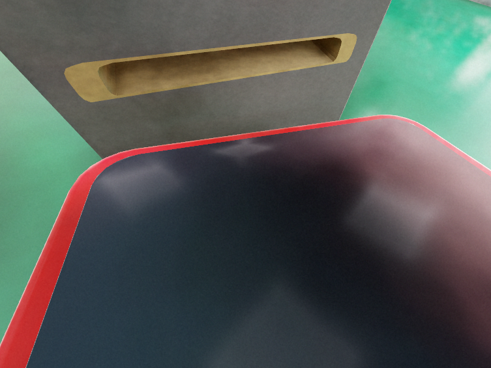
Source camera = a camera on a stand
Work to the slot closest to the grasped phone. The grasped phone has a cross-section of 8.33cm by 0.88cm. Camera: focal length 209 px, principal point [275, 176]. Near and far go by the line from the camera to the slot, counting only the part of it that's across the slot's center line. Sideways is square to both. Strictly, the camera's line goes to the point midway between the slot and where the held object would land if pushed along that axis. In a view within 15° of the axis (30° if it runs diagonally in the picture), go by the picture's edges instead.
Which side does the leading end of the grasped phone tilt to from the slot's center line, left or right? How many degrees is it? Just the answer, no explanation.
0°
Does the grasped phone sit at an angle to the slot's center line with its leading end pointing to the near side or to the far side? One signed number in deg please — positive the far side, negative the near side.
12
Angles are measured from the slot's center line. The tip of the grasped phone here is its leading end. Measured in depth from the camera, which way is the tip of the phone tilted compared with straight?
Away from the camera
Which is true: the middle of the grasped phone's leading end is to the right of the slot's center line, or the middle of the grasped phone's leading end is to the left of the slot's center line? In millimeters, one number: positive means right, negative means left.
-3.7
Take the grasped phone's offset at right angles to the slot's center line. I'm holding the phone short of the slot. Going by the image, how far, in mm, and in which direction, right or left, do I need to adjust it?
3.7 mm, right
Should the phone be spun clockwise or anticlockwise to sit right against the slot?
anticlockwise
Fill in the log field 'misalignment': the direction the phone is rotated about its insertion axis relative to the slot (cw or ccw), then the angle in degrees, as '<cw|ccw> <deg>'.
cw 2
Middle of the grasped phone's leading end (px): [273, 139]
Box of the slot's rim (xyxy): [99, 38, 339, 95]
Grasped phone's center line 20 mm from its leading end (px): [304, 194]
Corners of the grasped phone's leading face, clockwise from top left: [108, 148], [389, 110], [378, 133], [125, 176]
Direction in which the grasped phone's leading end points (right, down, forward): [-0.32, -0.68, 0.66]
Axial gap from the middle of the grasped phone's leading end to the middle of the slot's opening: 36.2 mm
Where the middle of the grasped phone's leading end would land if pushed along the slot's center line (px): [232, 68]
